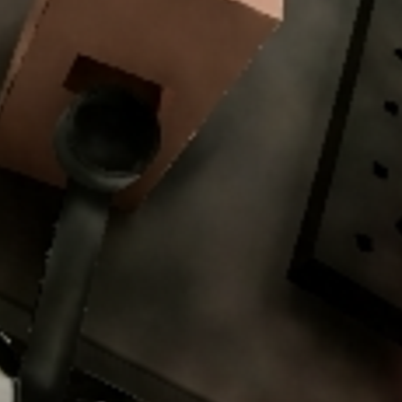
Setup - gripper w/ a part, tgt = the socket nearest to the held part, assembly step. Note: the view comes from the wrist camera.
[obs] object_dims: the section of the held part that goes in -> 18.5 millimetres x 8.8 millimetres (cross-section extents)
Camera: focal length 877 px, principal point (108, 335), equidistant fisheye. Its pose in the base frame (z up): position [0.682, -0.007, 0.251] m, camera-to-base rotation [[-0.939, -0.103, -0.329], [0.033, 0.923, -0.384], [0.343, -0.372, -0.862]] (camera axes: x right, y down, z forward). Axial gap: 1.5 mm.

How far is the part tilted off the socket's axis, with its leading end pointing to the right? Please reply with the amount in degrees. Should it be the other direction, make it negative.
0
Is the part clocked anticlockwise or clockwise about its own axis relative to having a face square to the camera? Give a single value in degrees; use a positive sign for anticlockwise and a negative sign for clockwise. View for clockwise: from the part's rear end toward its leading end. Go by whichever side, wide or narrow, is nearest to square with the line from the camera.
-14
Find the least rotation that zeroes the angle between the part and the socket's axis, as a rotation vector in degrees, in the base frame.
[14, -3, -3]
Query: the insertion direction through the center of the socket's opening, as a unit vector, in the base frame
[-0.22, -0.98, 0.00]
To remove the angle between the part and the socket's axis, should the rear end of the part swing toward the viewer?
yes
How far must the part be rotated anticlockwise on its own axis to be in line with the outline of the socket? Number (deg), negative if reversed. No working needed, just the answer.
2
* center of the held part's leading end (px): (117, 94)
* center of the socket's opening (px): (118, 89)
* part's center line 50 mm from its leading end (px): (59, 346)
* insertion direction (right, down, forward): [0.17, -0.88, 0.45]
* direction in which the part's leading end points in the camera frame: [0.21, -0.96, 0.21]
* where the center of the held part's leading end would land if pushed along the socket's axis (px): (118, 88)
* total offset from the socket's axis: 0 mm
